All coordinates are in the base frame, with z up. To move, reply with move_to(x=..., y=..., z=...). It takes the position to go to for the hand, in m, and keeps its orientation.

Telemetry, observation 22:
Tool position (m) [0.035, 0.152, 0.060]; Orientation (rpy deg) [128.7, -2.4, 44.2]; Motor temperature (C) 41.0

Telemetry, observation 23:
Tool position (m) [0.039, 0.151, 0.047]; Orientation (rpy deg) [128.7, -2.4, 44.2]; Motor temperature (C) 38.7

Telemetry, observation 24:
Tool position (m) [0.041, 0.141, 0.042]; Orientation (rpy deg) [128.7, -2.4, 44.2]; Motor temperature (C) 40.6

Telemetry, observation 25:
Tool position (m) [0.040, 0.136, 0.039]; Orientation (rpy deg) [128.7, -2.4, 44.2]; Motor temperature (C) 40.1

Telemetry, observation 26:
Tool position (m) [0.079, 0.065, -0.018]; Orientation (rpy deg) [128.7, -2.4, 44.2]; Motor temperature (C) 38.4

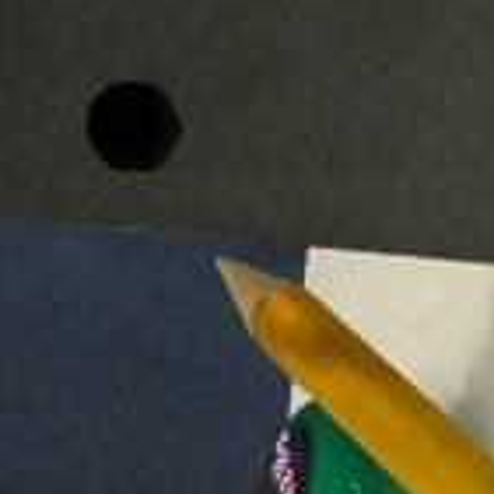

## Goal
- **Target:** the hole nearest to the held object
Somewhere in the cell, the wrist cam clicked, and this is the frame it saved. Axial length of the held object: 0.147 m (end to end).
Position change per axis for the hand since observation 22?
[0.044, -0.087, -0.078]
